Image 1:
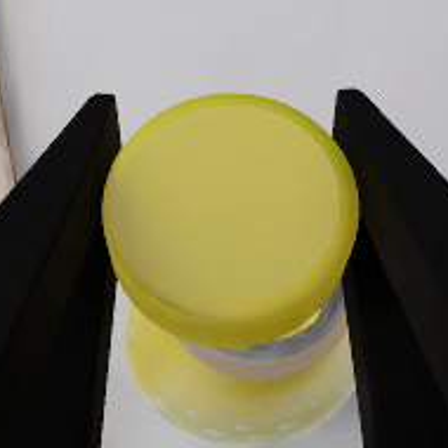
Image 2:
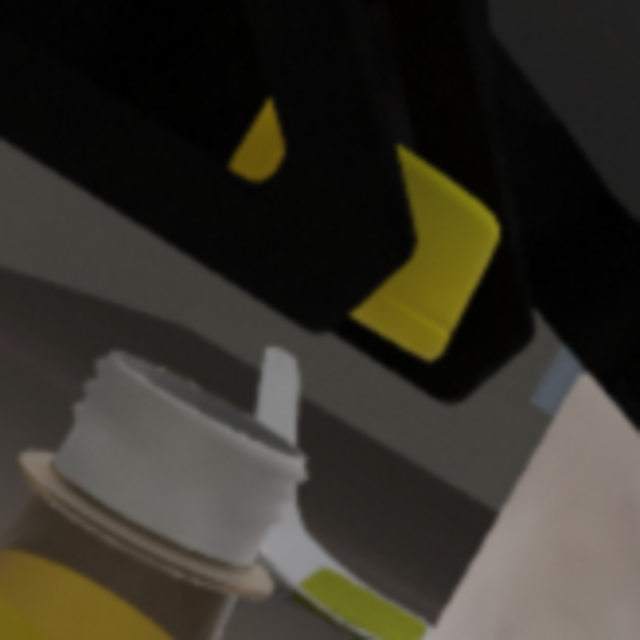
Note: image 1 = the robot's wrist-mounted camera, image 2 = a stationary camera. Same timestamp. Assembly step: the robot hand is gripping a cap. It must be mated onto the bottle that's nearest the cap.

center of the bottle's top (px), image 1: (264, 274)
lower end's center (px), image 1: (229, 238)
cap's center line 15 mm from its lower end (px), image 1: (230, 207)
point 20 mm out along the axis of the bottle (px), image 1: (272, 247)
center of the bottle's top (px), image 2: (211, 405)
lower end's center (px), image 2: (319, 292)
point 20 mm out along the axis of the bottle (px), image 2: (292, 250)
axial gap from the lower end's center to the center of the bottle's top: 17.4 mm
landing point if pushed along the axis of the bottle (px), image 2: (249, 424)
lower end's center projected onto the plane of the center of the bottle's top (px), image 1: (228, 263)
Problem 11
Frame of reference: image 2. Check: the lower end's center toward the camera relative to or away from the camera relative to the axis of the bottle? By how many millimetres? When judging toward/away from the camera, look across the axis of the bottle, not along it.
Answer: away, 3.2 mm
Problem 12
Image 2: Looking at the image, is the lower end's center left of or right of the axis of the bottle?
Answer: right
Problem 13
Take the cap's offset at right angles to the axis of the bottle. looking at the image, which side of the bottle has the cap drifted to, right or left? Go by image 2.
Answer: right
